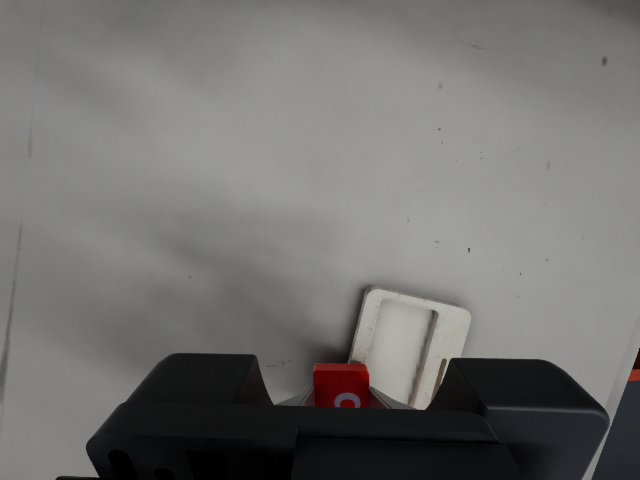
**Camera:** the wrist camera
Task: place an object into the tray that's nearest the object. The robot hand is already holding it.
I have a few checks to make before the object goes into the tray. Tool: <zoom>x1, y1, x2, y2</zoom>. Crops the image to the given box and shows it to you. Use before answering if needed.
<zoom>230, 180, 530, 480</zoom>
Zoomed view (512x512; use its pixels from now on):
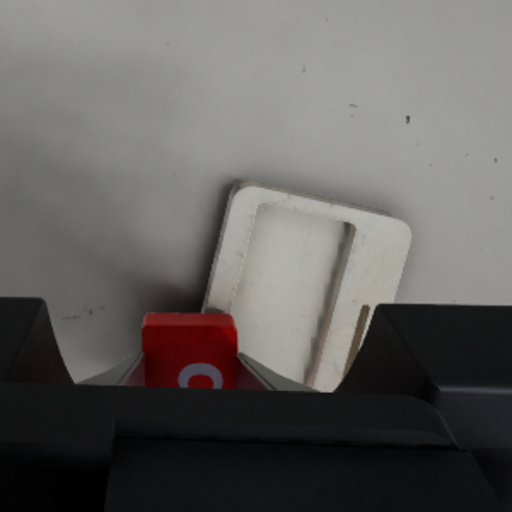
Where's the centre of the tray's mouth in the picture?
x=271, y=352
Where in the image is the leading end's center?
x=189, y=359
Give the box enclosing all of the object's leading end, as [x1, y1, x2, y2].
[143, 312, 236, 407]
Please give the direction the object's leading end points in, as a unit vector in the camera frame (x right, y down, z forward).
[0.06, 0.04, 1.00]
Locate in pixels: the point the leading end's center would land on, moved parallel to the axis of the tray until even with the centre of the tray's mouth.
x=189, y=352
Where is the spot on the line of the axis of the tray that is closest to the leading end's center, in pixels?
x=273, y=358
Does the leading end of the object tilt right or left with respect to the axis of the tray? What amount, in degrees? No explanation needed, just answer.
1° left
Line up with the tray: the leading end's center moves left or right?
Right
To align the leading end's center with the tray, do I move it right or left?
Right
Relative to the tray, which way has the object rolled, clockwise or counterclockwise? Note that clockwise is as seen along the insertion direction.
Counterclockwise
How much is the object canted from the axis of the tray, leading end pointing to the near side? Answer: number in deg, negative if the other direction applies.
-7
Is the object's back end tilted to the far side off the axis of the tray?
No
